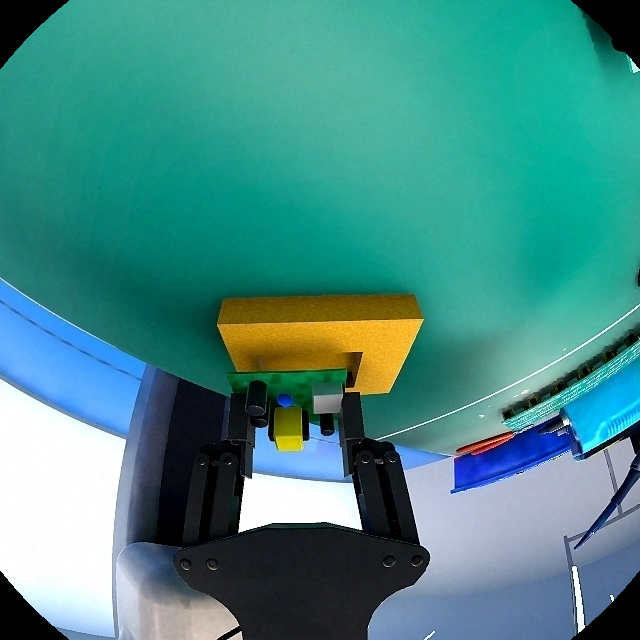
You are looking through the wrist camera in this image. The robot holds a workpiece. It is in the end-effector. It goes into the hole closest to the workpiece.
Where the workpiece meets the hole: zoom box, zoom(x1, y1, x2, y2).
zoom(140, 250, 440, 550)
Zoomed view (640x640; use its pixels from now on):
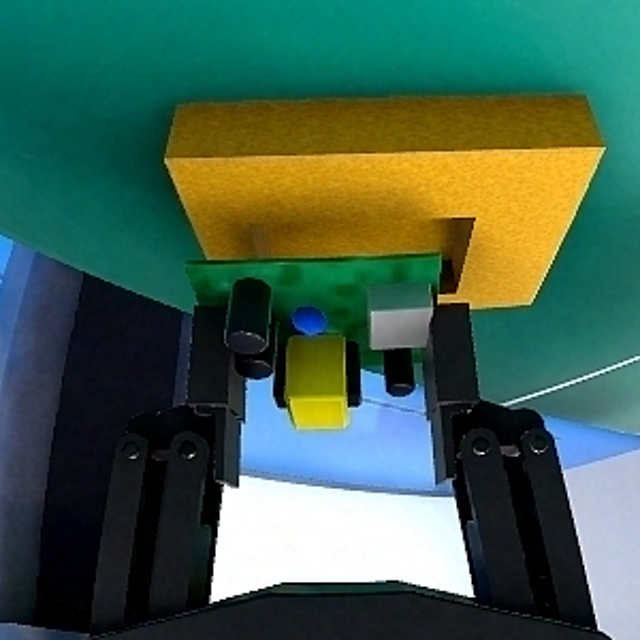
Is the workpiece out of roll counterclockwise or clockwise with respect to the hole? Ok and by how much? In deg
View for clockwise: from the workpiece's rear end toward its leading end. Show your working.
Across its leading end, its midline runs from (205, 317) to (435, 310)
Matched to the hole, that would run from (205, 316) to (435, 310)
So it's rolled about 0°
Answer: 0°
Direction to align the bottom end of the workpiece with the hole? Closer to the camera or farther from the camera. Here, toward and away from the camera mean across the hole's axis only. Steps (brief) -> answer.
Leading end at (318, 315), hole at (363, 263)
Gap along the axis ≈ 18.3 mm
Pushed straight in, it lands at (319, 240)
Its miss has a component of 23.2 px closer to the camera
Scale that way ≈ 2.21 px/mm
Offset = 23.2 / 2.21 = 10.5 mm
Answer: farther
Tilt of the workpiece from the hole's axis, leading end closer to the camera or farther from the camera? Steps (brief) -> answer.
If it were straight, the workpiece would be seen about 66° from end-on
It's seen about 53° from end-on
Its rear end leans 66 - 53 = 13° closer to the camera, so its leading end points farther from the camera
Answer: farther
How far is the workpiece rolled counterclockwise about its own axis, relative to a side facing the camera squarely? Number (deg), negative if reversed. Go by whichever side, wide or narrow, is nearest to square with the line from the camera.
5
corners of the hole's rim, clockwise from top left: (248, 223), (476, 216), (456, 293), (272, 299)
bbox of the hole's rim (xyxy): [248, 216, 476, 299]
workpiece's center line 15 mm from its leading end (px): (318, 377)
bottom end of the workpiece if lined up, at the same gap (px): (365, 334)
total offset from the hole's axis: 14.5 mm
